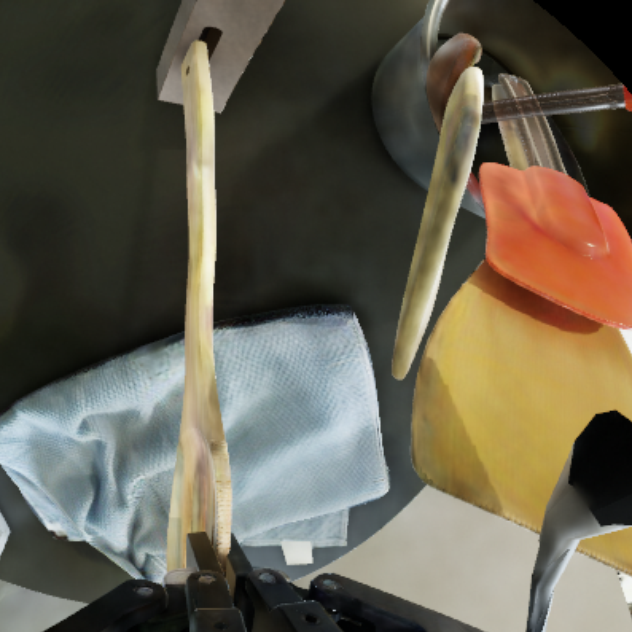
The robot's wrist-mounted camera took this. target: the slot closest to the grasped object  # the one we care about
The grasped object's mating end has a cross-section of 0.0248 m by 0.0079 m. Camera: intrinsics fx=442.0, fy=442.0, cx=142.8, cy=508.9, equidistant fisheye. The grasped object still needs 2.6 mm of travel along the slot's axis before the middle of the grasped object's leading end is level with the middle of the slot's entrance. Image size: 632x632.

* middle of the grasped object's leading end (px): [193, 53]
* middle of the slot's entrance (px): [206, 45]
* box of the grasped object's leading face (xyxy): [182, 39, 205, 66]
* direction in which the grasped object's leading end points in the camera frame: [0.02, -0.99, -0.16]
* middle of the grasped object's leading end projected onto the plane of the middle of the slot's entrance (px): [193, 51]

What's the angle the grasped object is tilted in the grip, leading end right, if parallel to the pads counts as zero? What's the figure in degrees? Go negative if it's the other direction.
2

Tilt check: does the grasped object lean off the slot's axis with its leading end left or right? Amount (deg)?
right, 3°

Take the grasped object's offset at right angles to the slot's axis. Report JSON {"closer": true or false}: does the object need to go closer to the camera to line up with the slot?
{"closer": true}

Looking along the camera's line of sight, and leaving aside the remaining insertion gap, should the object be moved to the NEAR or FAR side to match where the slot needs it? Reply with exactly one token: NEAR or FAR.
NEAR

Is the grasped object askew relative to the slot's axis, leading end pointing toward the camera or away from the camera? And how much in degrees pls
toward, 9°
